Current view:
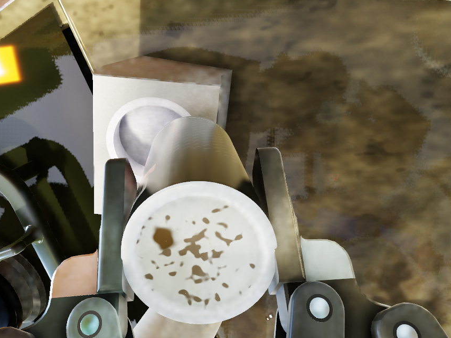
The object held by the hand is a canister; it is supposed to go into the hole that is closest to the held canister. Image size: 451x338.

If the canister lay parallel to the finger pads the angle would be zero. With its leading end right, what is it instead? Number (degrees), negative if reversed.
+0.1

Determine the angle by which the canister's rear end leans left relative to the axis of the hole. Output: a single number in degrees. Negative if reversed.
-1.5

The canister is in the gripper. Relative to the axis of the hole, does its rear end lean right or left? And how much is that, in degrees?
right, 1.5°

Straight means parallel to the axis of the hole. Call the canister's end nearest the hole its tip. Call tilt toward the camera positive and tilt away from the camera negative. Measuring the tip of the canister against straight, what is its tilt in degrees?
-8.6°
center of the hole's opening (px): [153, 143]
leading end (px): [192, 156]
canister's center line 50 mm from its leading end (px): [193, 195]
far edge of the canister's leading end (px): [182, 195]
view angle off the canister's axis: 16.0°
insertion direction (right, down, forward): [0.07, -0.36, 0.93]
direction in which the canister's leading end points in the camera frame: [0.01, -0.23, 0.97]
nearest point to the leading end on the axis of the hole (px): [151, 150]
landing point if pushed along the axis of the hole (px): [193, 149]
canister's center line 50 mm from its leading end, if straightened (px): [184, 213]
